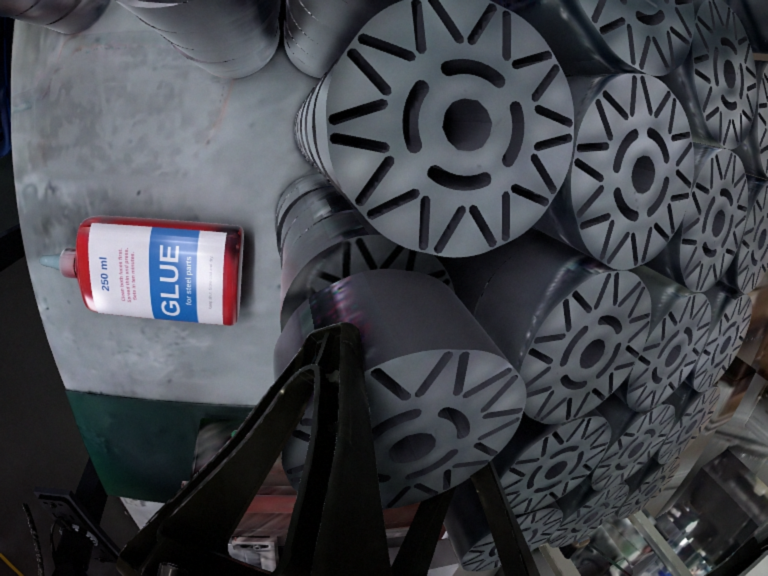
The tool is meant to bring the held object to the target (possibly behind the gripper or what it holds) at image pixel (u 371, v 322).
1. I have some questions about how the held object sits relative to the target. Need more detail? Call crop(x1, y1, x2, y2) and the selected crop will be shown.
crop(240, 220, 560, 540)
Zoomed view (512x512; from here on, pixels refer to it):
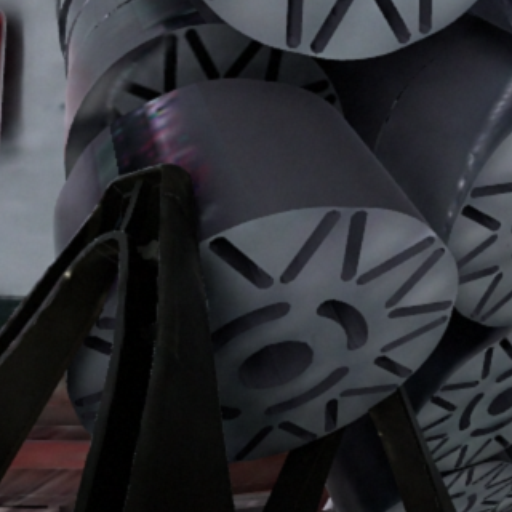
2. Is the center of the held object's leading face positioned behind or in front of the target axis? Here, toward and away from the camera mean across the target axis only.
behind
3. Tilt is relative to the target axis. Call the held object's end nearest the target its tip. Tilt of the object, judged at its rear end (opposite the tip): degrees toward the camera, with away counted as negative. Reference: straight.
-7°
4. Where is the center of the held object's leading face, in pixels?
[219, 225]
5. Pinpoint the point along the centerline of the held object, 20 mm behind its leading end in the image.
[244, 287]
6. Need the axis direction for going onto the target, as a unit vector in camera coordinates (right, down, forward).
[-0.24, -0.39, 0.89]
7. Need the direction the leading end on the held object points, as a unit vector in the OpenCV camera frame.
[-0.27, -0.49, 0.83]
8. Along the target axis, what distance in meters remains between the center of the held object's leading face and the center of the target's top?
0.022 m
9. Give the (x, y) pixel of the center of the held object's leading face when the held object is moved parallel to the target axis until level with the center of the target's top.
[200, 177]
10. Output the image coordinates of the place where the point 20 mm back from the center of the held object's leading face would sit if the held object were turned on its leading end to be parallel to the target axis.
[241, 279]
